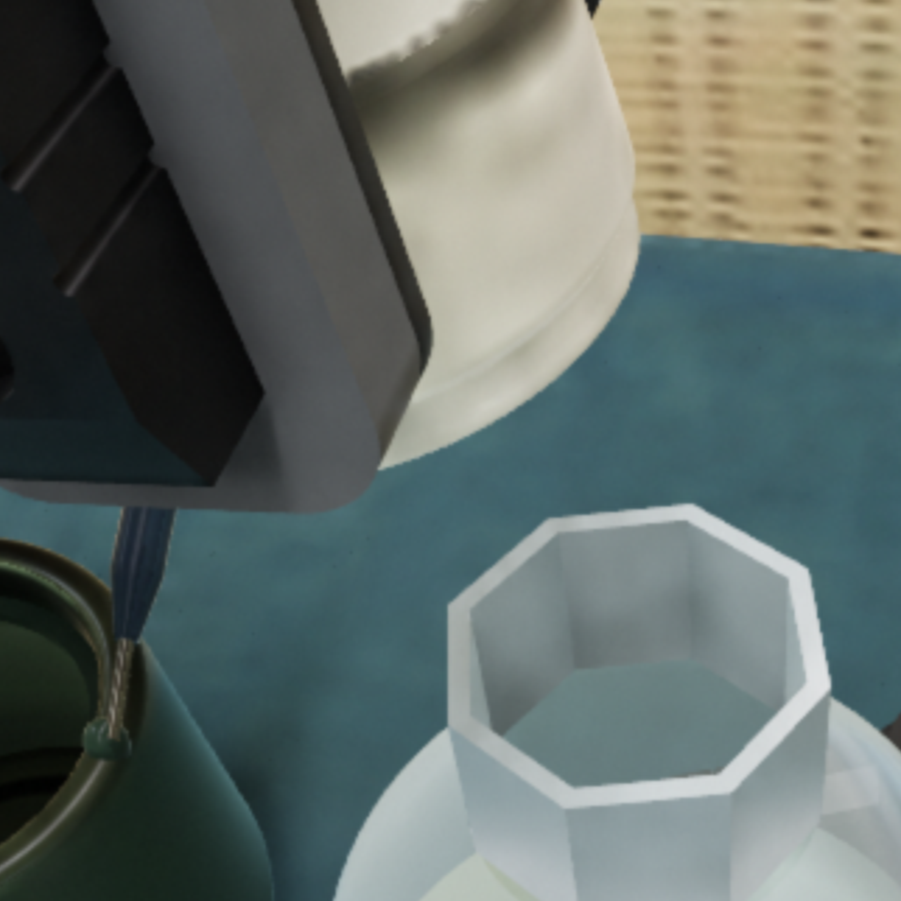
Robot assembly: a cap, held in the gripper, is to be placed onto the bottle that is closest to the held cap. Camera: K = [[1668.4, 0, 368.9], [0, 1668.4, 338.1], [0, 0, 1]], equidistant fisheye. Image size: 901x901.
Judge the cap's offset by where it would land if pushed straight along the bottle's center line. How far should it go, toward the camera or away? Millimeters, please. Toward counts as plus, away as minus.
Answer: +2.1 mm
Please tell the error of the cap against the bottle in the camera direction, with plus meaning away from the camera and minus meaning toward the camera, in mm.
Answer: +2.1 mm
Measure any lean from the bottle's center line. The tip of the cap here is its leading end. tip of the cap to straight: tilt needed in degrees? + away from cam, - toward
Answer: +3°
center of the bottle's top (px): x=633, y=645
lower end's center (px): x=361, y=291
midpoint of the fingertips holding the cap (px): x=304, y=92
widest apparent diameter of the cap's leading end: 570 px
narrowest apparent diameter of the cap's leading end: 313 px
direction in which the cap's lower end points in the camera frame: [0.30, 0.77, 0.57]
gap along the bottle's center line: 29.5 mm
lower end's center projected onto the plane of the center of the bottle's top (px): x=438, y=649
